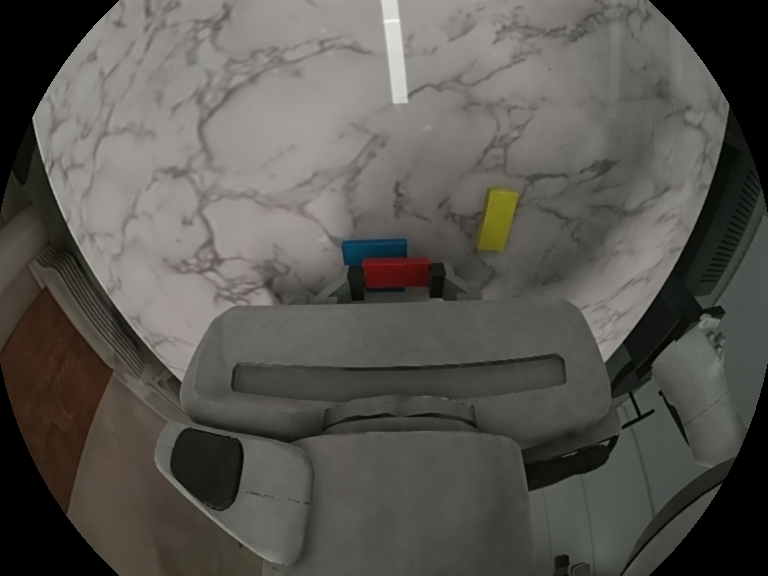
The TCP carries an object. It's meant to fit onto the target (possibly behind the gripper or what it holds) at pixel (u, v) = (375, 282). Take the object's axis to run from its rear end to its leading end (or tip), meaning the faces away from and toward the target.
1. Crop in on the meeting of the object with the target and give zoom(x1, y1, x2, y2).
zoom(290, 170, 470, 350)
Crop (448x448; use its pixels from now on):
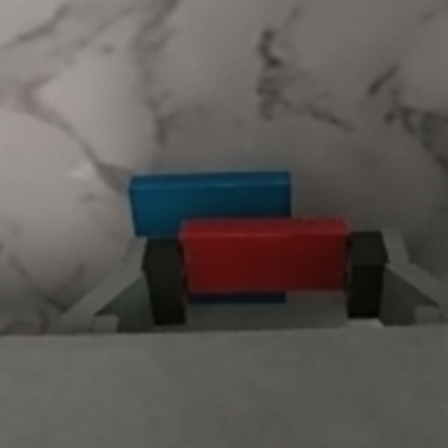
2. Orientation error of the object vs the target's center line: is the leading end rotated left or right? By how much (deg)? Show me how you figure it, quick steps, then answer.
Leading end at [264, 247]
10 mm back along its center line: [265, 271]
If it were straight, that would be at [265, 271]
The difference has a component of 0.1 px left
At about 3.87 px/mm, that's 0.1 / 3.87 = 0.0 mm
Its rear end leans asin(0.0 / 10) = 0° that way
So: 0°
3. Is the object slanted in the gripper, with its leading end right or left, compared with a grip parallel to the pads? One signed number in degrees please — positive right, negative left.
0
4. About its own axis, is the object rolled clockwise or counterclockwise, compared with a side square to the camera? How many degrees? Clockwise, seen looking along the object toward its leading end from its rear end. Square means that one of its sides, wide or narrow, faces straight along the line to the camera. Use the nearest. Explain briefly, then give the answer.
Across its leading end, its midline runs from [184, 249] to [343, 246]
Square to the camera, that would run from [184, 250] to [343, 245]
So it's rolled about 1° clockwise
So: clockwise, 1°
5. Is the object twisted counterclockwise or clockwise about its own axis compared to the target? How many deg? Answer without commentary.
0°
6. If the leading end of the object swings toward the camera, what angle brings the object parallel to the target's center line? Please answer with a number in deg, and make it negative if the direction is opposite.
1
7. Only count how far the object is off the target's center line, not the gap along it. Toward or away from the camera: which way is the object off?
Toward the camera
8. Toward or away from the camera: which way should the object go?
Away from the camera
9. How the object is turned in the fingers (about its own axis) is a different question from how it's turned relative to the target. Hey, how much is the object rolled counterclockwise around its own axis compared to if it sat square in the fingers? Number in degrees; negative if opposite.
-1
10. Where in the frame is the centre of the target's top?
[212, 280]
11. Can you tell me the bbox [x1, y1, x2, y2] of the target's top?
[133, 251, 287, 306]
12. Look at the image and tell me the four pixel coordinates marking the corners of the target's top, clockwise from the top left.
[133, 254], [287, 251], [286, 304], [142, 306]
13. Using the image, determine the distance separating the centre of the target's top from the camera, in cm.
19.4 cm
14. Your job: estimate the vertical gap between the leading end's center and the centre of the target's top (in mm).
4.3 mm
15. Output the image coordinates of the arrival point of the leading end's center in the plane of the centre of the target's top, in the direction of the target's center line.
[264, 237]
